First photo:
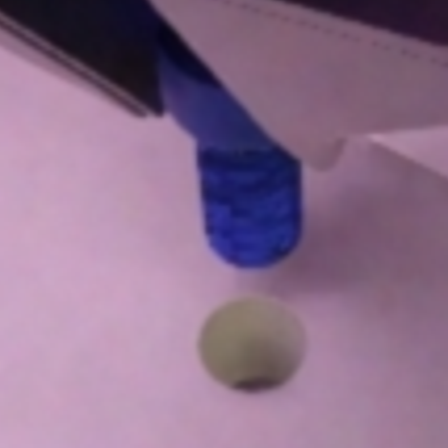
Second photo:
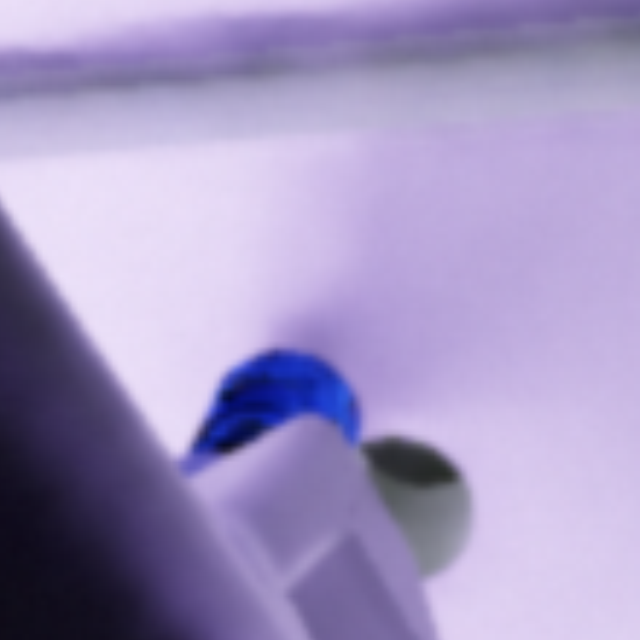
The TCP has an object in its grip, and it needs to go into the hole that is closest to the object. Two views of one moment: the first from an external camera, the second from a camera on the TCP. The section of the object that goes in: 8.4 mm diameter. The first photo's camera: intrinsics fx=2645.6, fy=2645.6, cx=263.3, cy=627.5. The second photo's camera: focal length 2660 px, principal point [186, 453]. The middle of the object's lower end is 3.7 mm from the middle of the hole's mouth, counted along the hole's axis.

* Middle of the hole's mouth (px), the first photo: [253, 342]
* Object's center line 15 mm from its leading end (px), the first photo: [246, 122]
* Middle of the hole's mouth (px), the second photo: [395, 511]
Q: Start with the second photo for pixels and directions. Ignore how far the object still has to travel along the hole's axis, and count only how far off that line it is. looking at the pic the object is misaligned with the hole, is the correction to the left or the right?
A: to the right
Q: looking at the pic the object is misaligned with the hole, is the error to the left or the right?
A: to the left
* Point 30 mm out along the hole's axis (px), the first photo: [239, 136]
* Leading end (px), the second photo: [287, 416]
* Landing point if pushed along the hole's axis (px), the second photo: [297, 391]
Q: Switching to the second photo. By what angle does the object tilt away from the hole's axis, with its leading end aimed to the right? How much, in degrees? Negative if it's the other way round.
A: 0
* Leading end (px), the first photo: [253, 226]
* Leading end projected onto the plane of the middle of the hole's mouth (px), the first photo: [255, 249]
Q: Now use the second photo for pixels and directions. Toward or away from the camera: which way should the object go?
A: Away from the camera
